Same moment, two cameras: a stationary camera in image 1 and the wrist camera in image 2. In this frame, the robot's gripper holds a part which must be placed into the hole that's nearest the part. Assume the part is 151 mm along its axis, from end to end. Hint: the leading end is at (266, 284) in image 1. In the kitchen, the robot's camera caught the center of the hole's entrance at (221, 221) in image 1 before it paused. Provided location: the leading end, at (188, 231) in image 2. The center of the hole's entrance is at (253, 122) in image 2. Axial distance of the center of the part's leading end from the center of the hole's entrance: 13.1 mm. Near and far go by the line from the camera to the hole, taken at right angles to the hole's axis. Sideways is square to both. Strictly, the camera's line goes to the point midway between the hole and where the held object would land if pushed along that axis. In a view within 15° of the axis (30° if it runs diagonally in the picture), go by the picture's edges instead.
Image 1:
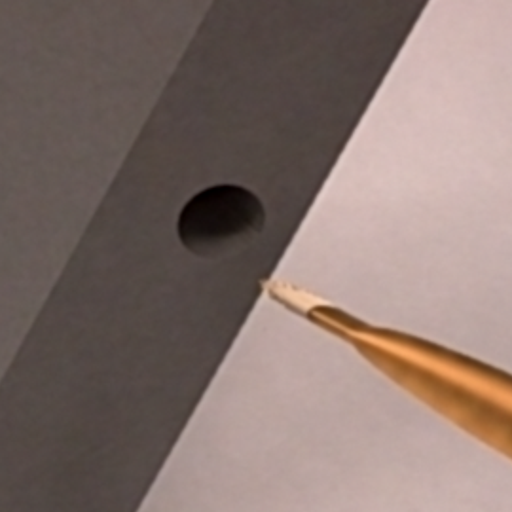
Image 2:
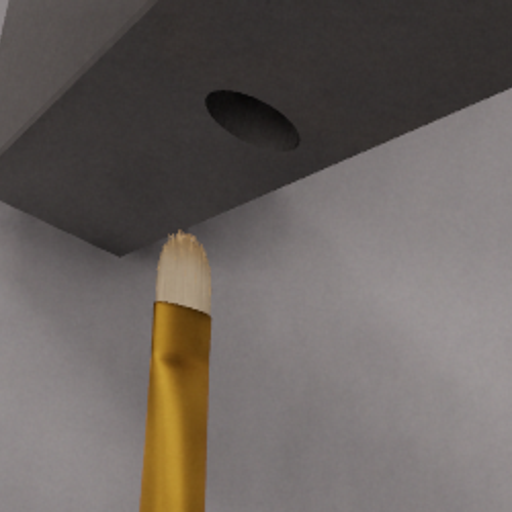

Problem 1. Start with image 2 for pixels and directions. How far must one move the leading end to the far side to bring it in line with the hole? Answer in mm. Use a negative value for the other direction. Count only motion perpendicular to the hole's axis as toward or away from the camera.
1.7
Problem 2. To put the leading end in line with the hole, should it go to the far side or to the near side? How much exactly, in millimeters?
1.7 mm to the far side
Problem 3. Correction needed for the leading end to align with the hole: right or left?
Right
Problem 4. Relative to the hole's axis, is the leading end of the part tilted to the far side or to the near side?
Far side
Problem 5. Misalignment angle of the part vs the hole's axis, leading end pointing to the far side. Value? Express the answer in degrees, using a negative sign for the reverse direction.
5
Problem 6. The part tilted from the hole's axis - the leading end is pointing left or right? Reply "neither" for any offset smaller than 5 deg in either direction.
Left
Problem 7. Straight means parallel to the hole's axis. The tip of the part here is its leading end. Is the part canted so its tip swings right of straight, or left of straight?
Left
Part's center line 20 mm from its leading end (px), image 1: (419, 366)
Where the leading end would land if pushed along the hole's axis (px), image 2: (221, 103)
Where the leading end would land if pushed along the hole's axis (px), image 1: (192, 215)
